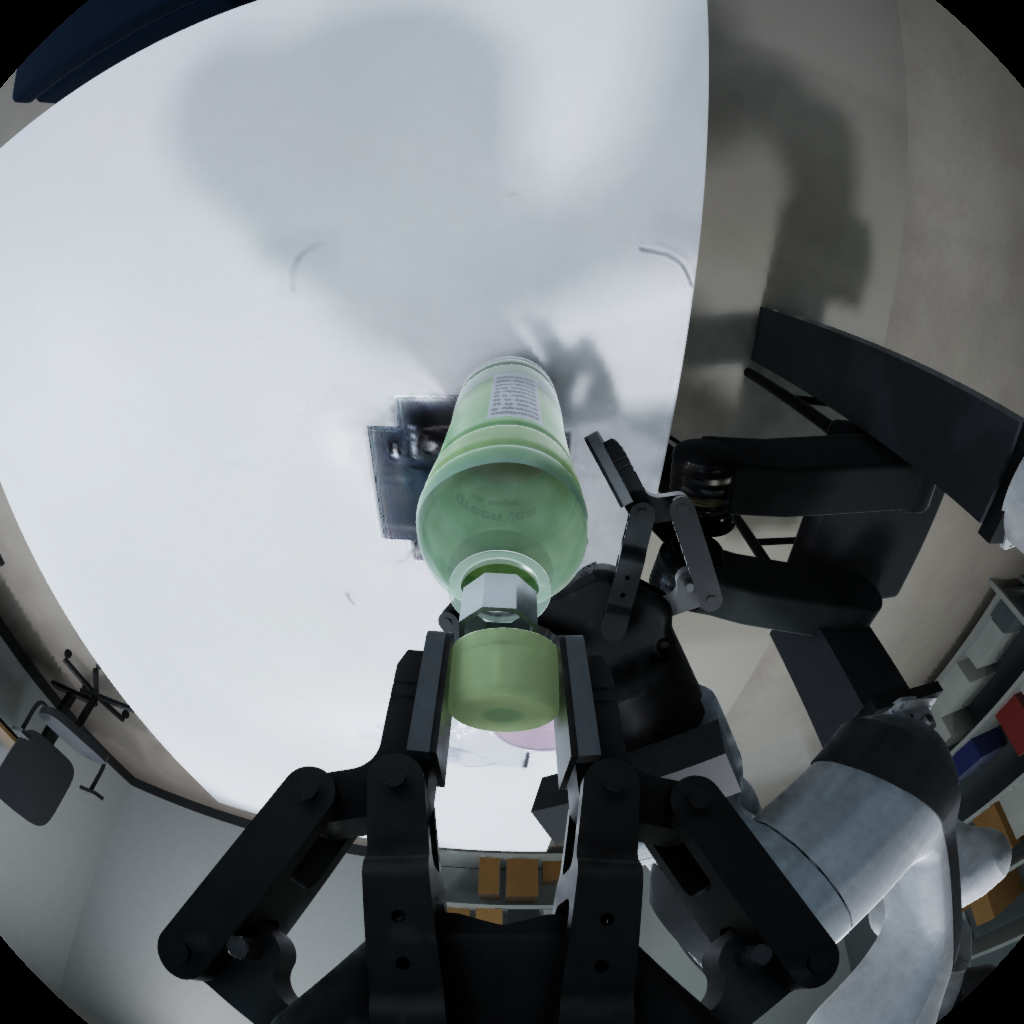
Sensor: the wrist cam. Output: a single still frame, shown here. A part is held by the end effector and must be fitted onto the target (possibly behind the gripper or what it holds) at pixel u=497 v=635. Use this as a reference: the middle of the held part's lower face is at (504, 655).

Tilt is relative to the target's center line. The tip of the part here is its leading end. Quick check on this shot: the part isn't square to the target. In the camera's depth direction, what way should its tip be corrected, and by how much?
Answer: Away from the camera, 11.5°

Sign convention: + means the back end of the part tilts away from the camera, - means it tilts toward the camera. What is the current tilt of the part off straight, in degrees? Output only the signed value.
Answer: +11.5

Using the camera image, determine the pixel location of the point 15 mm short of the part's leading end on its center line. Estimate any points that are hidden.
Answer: (503, 705)

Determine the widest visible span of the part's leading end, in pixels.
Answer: 106 px

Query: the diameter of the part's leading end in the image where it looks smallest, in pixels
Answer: 50 px

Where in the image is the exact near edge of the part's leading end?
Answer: (506, 627)

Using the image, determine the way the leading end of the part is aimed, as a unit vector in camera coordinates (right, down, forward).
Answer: [0.01, -0.69, 0.73]

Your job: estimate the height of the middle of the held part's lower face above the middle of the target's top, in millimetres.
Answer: 7.4 mm

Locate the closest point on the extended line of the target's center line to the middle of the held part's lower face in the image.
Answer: (496, 655)

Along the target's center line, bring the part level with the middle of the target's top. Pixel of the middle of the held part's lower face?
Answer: (505, 635)

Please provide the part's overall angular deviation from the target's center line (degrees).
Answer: 11.5°
